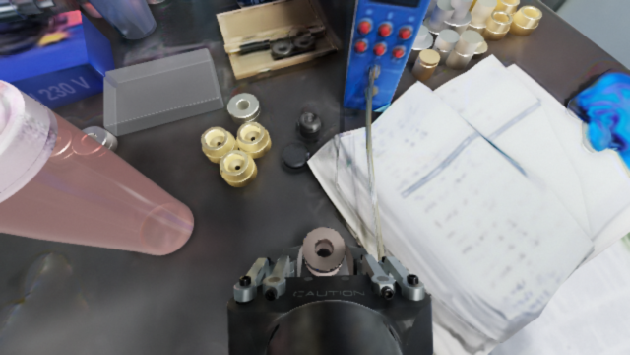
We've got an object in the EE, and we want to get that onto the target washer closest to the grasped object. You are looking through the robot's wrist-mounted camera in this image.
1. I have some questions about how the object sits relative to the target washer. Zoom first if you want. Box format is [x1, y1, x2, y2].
[270, 210, 370, 310]
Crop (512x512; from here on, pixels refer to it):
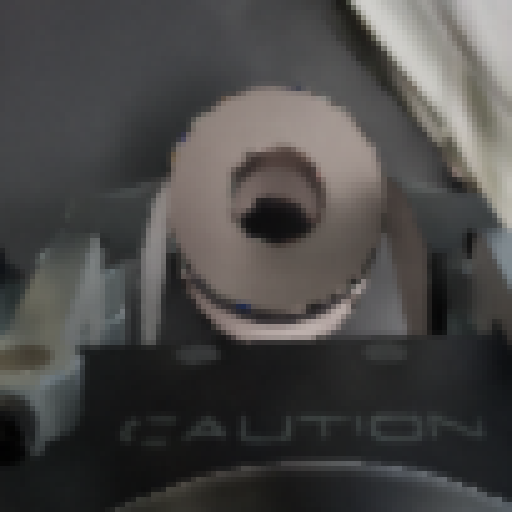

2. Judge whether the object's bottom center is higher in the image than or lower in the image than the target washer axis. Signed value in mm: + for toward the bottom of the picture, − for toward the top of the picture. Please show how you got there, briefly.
Bottom at [275, 211], target washer at [274, 241]
Gap along the axis ≈ 19.8 mm
Pushed straight on, it lands at [272, 224]
Its miss has a component of 16.5 px toward the top of the picture
Scale that way ≈ 5.27 px/mm
Offset = 16.5 / 5.27 = 3.1 mm
Final answer: -3.1

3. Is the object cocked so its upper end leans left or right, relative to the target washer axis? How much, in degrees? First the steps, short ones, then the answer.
Bottom at [275, 211]
10 mm back along its center line: [275, 199]
If it were straight, that would be at [276, 204]
The difference has a component of 1.0 px left
At about 5.59 px/mm, that's 1.0 / 5.59 = 0.2 mm
Its upper end leans asin(0.2 / 10) = 1° that way, so its bottom points right
Final answer: left, 1 degree
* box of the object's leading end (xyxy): [169, 106, 382, 325]
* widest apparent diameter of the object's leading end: 221 px
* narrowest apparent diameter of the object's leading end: 213 px
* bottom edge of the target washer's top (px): [275, 350]
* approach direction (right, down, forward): [0.00, 0.40, 0.91]
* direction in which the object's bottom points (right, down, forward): [0.02, 0.49, 0.87]
